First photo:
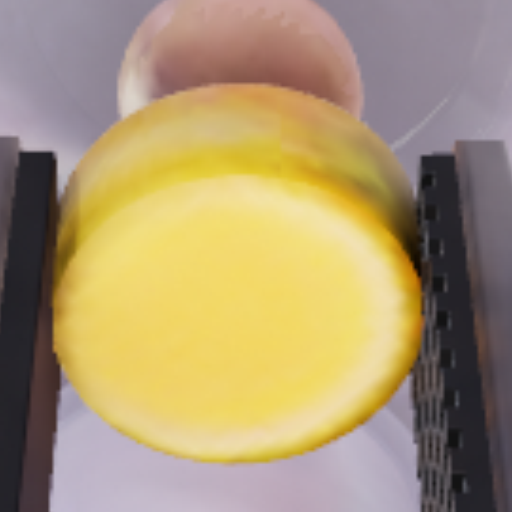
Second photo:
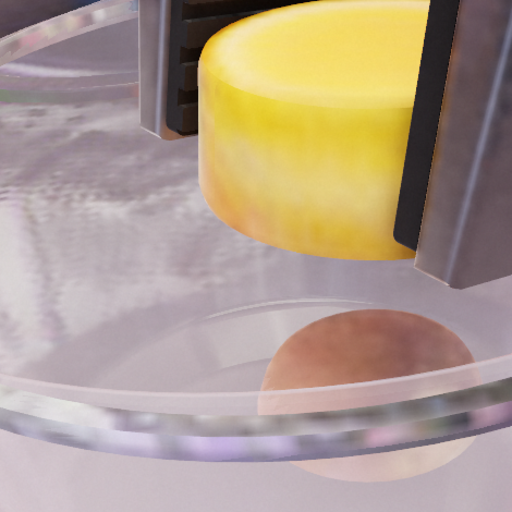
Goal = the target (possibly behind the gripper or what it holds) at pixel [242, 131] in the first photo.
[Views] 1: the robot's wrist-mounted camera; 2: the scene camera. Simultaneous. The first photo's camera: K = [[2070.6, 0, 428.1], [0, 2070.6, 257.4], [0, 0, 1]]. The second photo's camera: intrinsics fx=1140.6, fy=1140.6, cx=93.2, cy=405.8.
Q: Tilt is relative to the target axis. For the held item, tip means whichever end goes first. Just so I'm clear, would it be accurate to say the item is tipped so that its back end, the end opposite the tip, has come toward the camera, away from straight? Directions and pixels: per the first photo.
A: No
